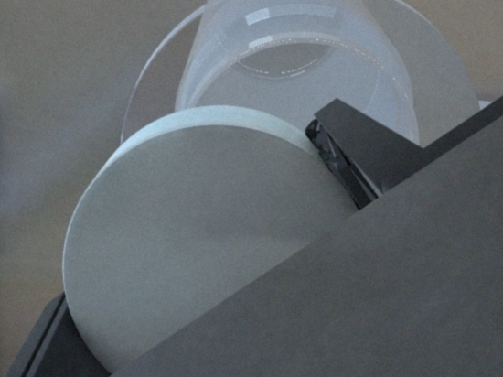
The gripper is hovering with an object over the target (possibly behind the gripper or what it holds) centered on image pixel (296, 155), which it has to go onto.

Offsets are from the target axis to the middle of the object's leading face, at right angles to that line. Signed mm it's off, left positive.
21 mm
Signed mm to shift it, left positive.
-21 mm
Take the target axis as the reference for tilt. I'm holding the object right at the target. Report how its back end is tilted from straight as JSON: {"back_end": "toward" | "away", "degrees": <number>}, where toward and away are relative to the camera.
{"back_end": "toward", "degrees": 13}
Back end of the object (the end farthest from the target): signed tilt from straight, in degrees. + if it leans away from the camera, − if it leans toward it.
-13°
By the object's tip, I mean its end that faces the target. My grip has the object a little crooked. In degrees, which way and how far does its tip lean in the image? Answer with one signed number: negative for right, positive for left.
2°
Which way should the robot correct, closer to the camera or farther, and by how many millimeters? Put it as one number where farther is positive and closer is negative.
-12 mm
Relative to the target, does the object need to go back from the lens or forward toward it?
Forward toward the lens, 12 mm.
